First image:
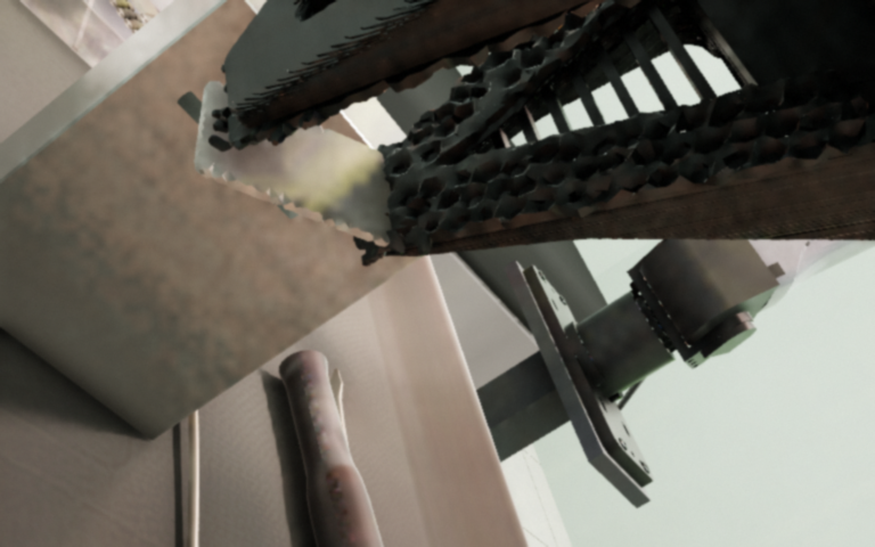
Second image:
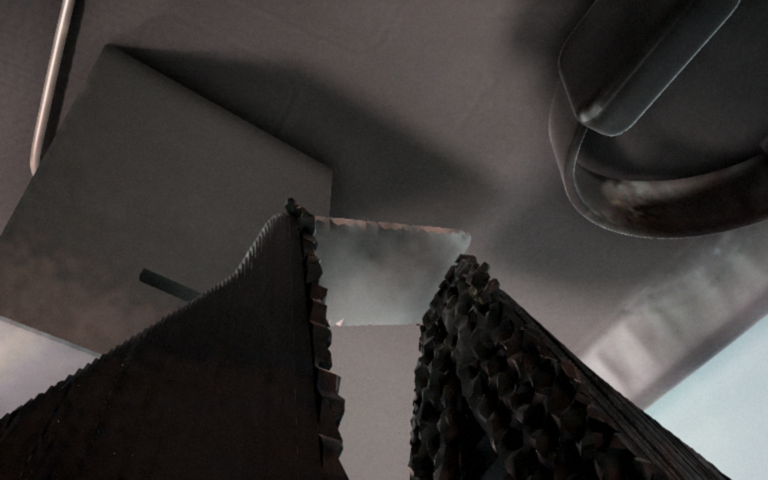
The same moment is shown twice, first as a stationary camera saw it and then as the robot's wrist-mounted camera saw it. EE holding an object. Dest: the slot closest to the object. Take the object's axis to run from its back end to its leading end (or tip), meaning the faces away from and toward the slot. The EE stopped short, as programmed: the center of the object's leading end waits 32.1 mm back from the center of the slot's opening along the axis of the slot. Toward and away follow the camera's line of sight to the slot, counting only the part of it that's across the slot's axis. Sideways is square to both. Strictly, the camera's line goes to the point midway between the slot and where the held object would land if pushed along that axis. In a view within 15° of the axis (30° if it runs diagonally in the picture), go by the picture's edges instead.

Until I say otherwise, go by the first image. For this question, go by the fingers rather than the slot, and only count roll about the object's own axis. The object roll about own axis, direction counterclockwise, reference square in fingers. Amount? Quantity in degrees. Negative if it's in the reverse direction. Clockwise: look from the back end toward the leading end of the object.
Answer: 25

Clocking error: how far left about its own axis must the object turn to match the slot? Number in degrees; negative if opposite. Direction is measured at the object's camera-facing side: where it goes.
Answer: -22

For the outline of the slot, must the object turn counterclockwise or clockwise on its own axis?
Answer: Clockwise

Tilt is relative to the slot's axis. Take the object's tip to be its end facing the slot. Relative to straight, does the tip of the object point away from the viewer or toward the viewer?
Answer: toward

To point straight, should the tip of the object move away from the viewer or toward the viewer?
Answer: away

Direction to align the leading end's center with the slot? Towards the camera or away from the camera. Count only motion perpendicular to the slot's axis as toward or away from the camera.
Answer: Away

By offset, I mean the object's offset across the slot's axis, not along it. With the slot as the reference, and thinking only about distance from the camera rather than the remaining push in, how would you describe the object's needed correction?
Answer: Further from the camera

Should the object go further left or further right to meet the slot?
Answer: left

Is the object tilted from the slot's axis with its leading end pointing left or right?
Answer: Left

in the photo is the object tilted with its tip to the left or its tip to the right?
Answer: left

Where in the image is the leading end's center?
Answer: x=300, y=119

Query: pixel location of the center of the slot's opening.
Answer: x=243, y=158

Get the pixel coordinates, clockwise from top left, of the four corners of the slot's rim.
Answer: x=175, y=101, x=189, y=89, x=304, y=210, x=291, y=220

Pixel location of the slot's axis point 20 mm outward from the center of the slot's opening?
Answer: x=237, y=208

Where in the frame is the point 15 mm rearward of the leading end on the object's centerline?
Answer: x=301, y=188

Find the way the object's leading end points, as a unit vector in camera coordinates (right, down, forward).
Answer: [-0.11, -0.74, 0.66]

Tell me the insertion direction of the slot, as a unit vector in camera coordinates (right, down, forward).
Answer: [-0.13, -0.54, 0.83]

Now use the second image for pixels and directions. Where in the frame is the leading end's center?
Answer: x=345, y=324

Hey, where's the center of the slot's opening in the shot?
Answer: x=216, y=307

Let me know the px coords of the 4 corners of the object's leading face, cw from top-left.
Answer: x=257, y=321, x=417, y=319, x=421, y=326, x=261, y=329

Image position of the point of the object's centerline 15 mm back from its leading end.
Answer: x=382, y=250

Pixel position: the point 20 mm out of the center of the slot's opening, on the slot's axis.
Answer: x=267, y=247

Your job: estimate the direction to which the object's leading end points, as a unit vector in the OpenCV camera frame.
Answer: [-0.39, 0.78, 0.49]

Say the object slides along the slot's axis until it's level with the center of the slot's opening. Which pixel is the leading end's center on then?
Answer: x=245, y=419

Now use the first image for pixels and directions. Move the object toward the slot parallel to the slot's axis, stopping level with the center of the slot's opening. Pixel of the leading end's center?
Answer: x=299, y=48
